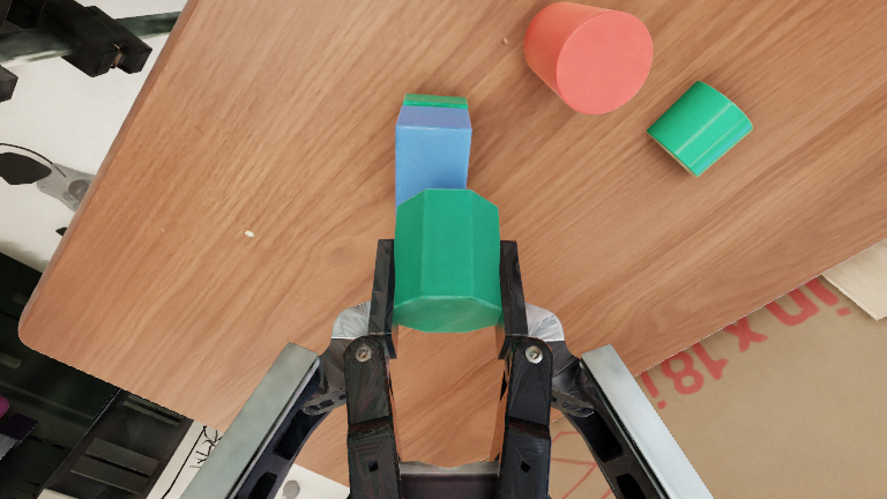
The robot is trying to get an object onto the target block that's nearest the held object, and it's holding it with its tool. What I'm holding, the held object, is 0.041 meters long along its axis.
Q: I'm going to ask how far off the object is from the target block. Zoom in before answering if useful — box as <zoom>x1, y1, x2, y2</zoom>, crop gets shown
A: <zoom>280, 50, 630, 400</zoom>
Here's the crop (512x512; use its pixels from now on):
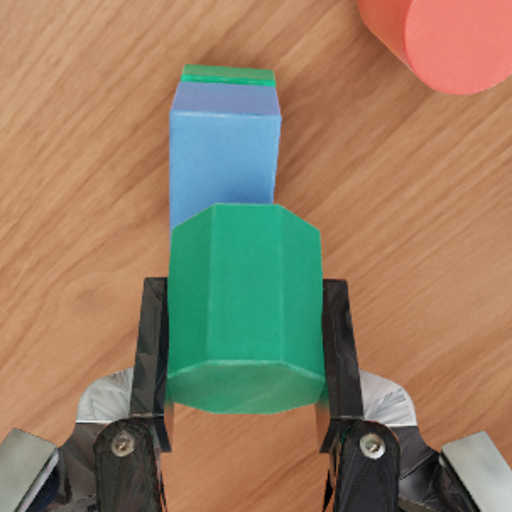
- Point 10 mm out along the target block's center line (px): [219, 233]
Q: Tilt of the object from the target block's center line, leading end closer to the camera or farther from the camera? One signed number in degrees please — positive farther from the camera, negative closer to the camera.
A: -29
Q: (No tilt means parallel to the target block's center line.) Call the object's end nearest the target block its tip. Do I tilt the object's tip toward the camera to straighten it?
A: No.
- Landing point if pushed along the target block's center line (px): [244, 218]
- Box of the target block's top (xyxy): [168, 109, 282, 306]
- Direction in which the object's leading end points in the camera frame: [0.00, -0.89, 0.46]
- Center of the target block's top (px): [220, 217]
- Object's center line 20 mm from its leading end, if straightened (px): [246, 285]
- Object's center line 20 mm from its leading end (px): [245, 312]
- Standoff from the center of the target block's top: 15.4 mm
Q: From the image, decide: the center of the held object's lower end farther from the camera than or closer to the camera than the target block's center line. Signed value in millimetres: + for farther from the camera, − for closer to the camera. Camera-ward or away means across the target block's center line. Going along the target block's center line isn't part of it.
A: 0.2
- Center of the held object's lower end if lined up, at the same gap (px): [219, 243]
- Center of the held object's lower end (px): [245, 244]
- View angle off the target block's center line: 26°
